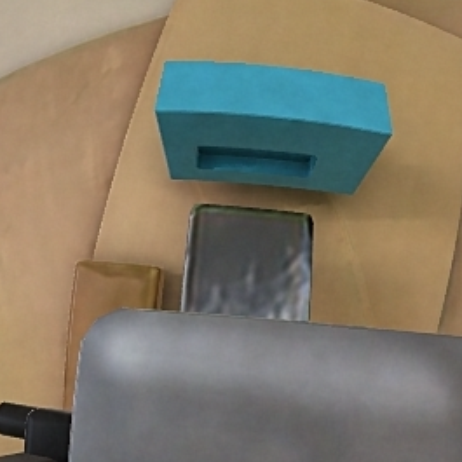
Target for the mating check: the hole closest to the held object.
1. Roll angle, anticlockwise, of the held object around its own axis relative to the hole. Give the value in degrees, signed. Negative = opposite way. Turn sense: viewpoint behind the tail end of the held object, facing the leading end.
0
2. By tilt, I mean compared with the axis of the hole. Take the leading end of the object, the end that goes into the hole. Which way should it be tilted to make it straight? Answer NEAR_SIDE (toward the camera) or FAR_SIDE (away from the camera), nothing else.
FAR_SIDE
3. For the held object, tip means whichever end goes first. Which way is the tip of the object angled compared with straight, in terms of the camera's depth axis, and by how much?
Toward the camera, 3°
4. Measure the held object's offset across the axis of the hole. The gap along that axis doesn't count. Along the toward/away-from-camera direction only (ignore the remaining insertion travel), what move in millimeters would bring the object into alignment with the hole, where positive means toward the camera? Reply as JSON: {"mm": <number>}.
{"mm": -3.9}
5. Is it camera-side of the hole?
Yes.
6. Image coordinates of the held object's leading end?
(251, 213)
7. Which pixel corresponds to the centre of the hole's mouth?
(254, 161)
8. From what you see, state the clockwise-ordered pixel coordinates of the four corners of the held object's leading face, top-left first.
(192, 201), (312, 212), (305, 225), (195, 215)
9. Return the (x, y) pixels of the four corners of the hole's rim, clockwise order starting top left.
(193, 145), (318, 155), (309, 178), (196, 169)
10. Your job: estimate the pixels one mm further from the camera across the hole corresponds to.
1.0
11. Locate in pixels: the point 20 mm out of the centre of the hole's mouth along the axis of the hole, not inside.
(253, 193)
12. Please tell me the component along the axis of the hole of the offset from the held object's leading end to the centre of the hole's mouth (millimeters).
32.9 mm
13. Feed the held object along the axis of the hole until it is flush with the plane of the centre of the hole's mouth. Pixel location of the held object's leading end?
(254, 157)
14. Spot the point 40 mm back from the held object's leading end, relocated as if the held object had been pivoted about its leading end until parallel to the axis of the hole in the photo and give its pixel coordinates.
(247, 291)
